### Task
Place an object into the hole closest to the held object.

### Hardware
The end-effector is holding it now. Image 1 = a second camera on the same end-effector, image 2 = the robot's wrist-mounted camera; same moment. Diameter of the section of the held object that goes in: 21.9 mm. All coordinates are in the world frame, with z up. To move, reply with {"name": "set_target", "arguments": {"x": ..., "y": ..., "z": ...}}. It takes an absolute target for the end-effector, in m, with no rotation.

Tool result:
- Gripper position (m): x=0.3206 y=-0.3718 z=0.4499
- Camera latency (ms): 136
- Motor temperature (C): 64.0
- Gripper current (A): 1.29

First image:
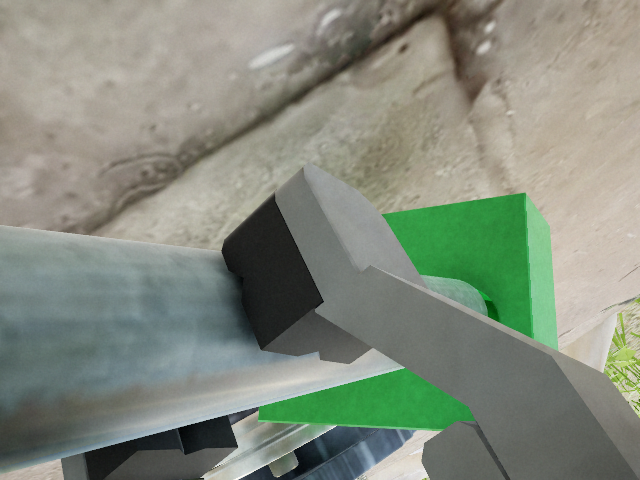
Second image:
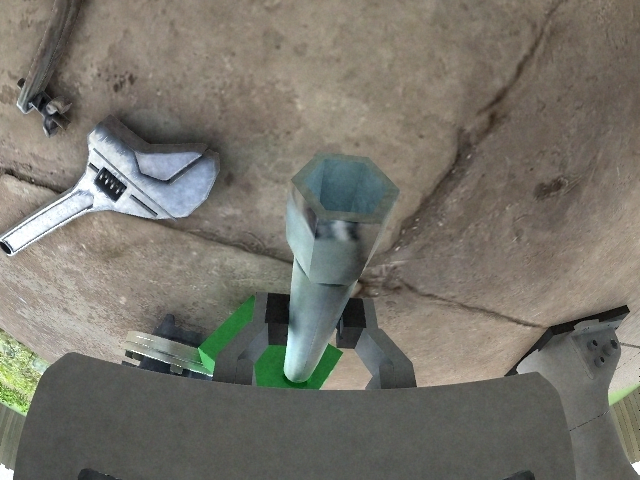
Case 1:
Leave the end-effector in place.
{"name": "set_target", "arguments": {"x": 0.3206, "y": -0.3718, "z": 0.4499}}
